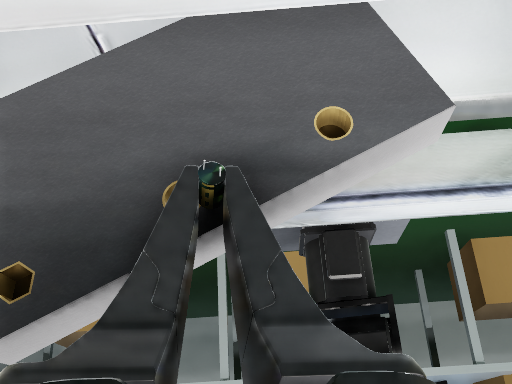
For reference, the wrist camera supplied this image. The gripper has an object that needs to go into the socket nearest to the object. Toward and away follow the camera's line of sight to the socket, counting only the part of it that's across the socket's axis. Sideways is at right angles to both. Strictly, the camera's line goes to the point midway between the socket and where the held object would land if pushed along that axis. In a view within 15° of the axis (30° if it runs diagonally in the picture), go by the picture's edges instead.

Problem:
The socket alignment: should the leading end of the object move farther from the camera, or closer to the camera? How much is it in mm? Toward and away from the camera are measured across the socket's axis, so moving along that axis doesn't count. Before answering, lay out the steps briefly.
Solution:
Leading end at (210, 198), socket at (182, 198)
Gap along the axis ≈ 4.2 mm
Pushed straight in, it lands at (212, 204)
Its miss has a component of 15.4 px closer to the camera
Scale that way ≈ 2.89 px/mm
Offset = 15.4 / 2.89 = 5.3 mm
Final answer: 5.3 mm farther
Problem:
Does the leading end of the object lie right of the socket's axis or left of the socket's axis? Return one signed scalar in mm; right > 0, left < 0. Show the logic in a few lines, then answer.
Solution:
Leading end at (210, 198), socket at (182, 198)
Gap along the axis ≈ 4.2 mm
Pushed straight in, it lands at (212, 204)
Its miss has a component of 26.2 px right
Scale that way ≈ 3.22 px/mm
Offset = 26.2 / 3.22 = 8.1 mm
Final answer: 8.1
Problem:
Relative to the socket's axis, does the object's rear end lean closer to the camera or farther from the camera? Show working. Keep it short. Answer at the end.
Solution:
Leading end at (210, 198)
10 mm back along its center line: (211, 179)
If it were straight, that would be at (206, 184)
The difference has a component of 3.6 px farther from the camera
At about 3.11 px/mm, that's 3.6 / 3.11 = 1.2 mm
Its rear end leans asin(1.2 / 10) = 7° that way, so its leading end points closer to the camera
Final answer: Farther
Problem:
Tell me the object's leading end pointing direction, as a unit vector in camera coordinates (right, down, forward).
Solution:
[-0.10, 0.57, 0.82]
